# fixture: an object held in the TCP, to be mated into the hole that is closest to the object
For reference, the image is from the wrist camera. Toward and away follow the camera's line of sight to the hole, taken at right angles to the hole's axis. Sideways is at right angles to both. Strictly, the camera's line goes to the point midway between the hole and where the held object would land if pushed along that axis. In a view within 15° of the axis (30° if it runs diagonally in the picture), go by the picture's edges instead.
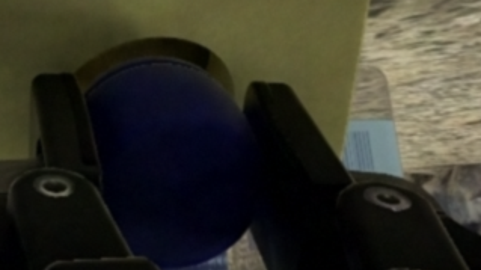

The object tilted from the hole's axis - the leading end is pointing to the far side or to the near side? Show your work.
Leading end at [149, 130]
20 mm back along its center line: [171, 185]
If it were straight, that would be at [182, 214]
The difference has a component of 25.7 px to the near side
At about 4.14 px/mm, that's 25.7 / 4.14 = 6.2 mm
Its tail end leans asin(6.2 / 20) = 18° that way, so its leading end points to the far side
Answer: far side
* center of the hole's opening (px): [142, 112]
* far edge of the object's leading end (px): [176, 198]
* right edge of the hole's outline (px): [232, 78]
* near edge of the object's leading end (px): [121, 59]
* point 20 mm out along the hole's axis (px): [174, 192]
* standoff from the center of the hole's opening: 5.0 mm
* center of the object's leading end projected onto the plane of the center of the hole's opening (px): [142, 111]
